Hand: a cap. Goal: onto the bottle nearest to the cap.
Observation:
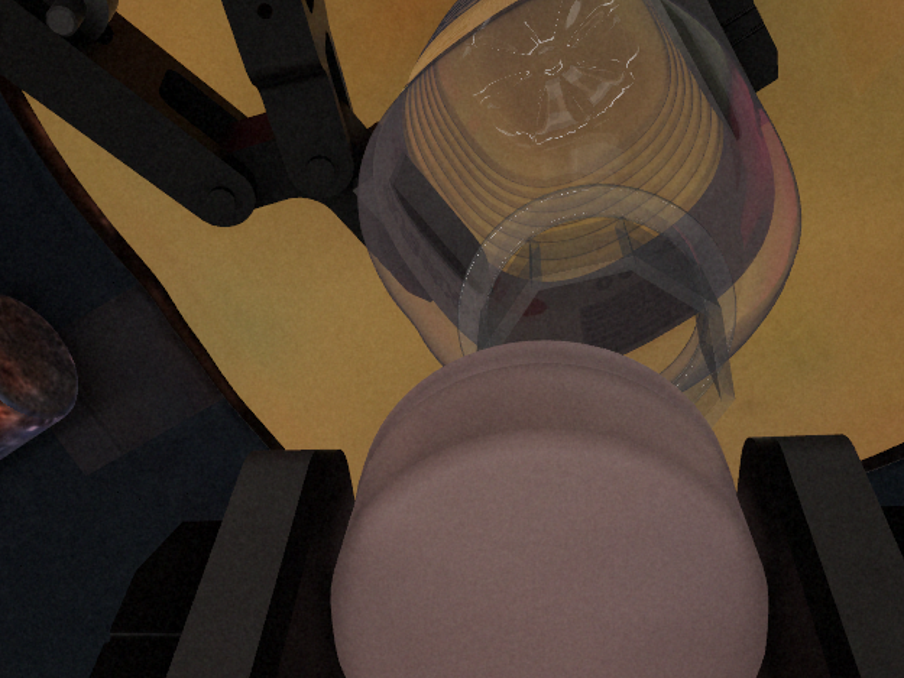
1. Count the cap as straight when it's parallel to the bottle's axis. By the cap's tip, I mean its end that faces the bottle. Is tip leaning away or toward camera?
away
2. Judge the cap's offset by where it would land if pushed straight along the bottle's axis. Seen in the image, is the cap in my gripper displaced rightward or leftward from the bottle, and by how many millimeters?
Leftward, 6.9 mm
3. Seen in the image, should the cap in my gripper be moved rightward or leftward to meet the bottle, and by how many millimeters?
Rightward, 6.9 mm
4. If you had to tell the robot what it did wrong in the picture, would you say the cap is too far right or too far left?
I'd say it's too far left.
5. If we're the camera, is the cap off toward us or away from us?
away from us
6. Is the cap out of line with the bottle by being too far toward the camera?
No
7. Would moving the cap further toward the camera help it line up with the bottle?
Yes
